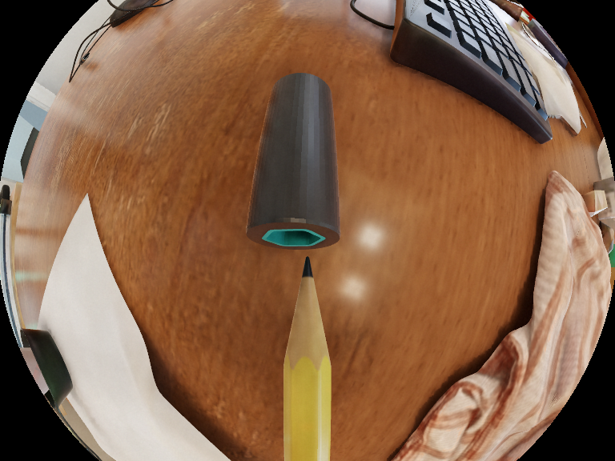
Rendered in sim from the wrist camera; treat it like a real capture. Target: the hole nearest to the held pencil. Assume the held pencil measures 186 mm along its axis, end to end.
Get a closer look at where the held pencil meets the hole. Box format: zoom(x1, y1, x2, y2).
zoom(190, 170, 430, 410)
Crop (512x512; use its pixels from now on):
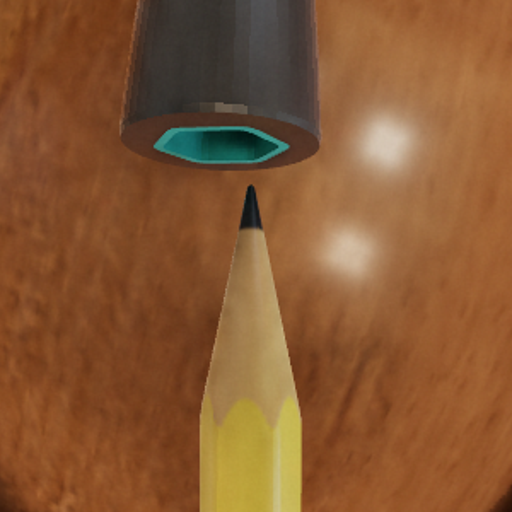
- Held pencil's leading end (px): [251, 184]
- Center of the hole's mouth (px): [219, 147]
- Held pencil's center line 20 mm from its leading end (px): [249, 420]
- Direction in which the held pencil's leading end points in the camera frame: [0.00, -0.88, 0.48]
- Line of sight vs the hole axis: 73.6°
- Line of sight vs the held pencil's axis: 68.3°
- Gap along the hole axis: 2.9 mm
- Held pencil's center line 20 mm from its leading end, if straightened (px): [246, 411]
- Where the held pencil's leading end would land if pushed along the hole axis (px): [251, 152]
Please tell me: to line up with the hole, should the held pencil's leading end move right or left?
Left
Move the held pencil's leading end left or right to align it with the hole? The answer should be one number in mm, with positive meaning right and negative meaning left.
-2.8
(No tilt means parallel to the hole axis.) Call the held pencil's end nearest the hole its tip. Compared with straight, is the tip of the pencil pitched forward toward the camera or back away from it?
The tip is pitched back away from the camera.
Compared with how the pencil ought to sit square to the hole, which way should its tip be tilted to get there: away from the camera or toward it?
Toward it
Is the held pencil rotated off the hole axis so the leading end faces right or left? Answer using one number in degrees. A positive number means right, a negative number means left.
-0.5
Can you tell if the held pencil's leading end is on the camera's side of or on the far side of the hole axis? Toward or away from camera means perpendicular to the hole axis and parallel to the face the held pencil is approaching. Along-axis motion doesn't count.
Far side
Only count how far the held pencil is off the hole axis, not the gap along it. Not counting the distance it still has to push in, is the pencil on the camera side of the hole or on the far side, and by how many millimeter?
On the far side, 1.4 mm.
